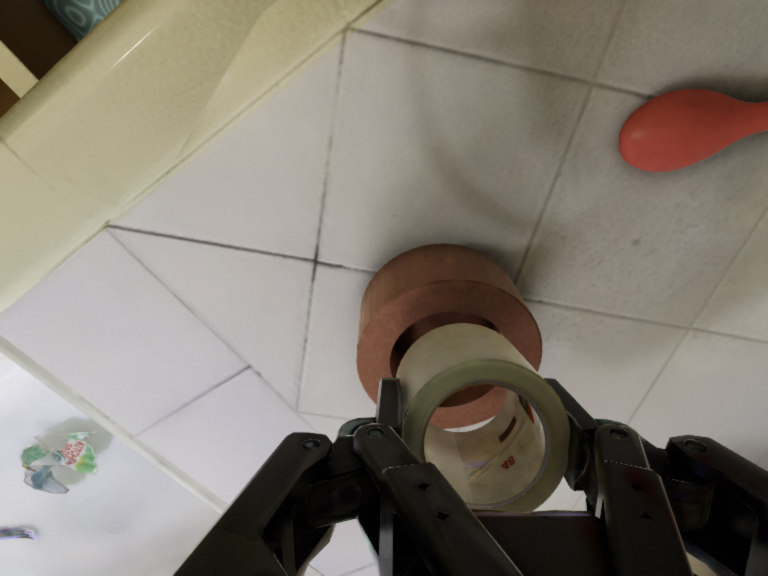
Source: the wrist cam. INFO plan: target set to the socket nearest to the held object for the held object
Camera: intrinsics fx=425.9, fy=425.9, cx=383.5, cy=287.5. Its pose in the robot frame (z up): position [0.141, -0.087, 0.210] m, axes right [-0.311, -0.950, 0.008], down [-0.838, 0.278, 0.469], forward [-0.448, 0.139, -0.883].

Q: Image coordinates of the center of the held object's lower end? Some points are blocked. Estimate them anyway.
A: [460, 387]
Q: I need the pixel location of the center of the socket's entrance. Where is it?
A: [449, 362]
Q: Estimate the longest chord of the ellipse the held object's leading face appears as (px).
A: 133 px
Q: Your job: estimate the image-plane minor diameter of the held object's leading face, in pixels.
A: 126 px
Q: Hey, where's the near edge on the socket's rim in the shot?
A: [437, 313]
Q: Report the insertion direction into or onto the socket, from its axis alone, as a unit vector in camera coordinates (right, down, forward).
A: [-0.01, -0.47, 0.88]
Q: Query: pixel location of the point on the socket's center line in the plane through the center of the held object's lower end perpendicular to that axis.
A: [457, 397]
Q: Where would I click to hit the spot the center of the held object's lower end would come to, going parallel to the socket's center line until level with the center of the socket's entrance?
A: [452, 353]
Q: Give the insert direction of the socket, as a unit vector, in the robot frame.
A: [0.00, 0.00, -1.00]
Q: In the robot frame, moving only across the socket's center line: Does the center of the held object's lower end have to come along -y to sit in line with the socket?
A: No
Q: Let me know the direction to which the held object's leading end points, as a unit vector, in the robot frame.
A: [-0.33, 0.07, -0.94]
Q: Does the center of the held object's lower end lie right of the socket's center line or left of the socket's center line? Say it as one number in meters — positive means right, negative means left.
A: 0.0025
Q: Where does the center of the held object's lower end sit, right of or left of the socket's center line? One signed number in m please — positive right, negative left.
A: 0.0025
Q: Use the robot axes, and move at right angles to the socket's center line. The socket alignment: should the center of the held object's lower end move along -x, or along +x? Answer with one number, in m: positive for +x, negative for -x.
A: -0.0046
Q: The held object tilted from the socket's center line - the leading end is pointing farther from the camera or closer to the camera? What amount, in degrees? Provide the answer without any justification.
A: Farther, 19 deg
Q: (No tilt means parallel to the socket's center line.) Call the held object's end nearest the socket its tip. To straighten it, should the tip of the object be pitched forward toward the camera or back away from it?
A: The tip should be pitched forward toward the camera.
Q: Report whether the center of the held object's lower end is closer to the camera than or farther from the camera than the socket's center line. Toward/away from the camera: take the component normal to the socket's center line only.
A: Closer
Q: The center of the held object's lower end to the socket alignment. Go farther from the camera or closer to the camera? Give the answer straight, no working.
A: Farther
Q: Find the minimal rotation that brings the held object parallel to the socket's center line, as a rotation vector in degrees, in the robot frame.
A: [-4, -19, 0]
